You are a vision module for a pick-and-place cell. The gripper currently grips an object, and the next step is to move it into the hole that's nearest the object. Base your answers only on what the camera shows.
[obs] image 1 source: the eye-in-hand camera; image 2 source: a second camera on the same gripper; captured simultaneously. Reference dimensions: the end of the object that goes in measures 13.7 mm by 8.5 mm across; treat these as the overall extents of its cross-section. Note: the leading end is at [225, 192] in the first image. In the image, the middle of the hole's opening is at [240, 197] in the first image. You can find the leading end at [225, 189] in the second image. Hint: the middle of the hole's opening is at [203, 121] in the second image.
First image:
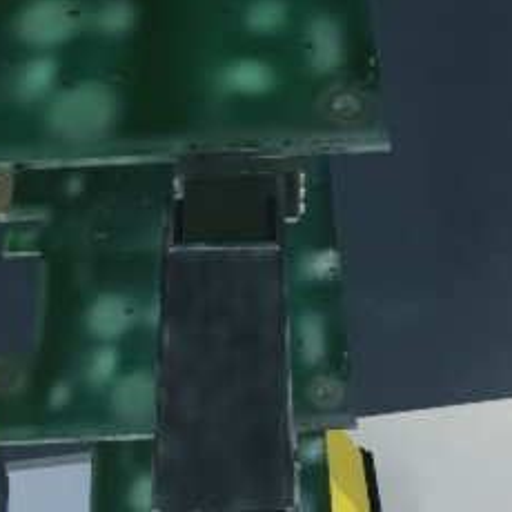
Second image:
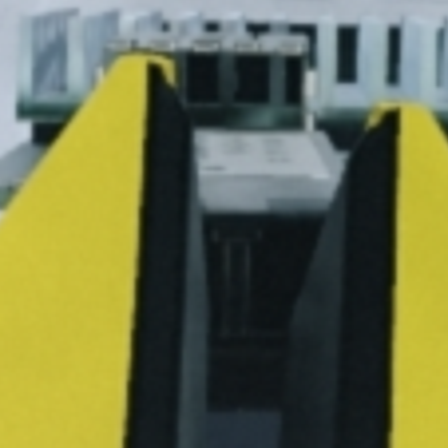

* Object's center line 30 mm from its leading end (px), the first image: [224, 434]
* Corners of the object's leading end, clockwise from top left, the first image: [163, 171], [284, 168], [285, 212], [169, 215]
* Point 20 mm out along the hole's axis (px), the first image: [247, 346]
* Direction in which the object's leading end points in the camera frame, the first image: [0.00, -0.76, 0.65]
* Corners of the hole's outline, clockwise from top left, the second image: [104, 49], [305, 54], [302, 193], [101, 189]
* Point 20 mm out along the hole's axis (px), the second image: [192, 138]
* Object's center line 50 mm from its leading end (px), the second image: [234, 279]
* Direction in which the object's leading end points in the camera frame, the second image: [-0.03, 0.01, 1.00]
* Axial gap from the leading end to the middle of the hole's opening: 2.4 mm
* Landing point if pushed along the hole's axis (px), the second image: [226, 187]
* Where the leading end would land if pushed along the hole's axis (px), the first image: [225, 175]
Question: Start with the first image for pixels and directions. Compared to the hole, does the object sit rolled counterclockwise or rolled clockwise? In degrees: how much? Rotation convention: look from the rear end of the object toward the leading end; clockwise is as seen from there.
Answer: 0°
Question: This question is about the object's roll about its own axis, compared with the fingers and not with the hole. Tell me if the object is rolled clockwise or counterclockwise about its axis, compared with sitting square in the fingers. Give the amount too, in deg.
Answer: Counterclockwise, 5°
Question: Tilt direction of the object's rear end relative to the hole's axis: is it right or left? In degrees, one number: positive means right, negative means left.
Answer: -2
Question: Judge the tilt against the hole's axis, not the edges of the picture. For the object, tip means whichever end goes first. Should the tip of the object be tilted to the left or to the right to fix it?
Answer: The tip should be tilted to the left.
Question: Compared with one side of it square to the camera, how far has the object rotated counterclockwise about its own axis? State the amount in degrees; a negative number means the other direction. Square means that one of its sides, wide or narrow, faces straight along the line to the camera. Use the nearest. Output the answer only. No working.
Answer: 3
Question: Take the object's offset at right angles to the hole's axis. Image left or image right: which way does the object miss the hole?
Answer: Image left
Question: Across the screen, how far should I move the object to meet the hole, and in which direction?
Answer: 1.7 mm to the right
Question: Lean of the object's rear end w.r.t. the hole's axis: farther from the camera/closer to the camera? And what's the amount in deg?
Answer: Closer, 1°
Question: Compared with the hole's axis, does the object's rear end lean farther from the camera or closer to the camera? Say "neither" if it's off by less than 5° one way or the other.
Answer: neither
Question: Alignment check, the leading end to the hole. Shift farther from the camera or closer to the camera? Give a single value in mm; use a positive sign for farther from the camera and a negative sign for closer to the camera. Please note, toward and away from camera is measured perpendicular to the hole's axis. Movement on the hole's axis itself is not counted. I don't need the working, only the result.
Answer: 4.5
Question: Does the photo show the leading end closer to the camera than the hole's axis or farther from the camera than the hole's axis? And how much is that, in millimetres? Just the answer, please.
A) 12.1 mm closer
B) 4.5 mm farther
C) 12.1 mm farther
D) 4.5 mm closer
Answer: D
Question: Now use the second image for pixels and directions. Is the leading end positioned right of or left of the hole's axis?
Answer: Right
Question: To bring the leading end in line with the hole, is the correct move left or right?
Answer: Left
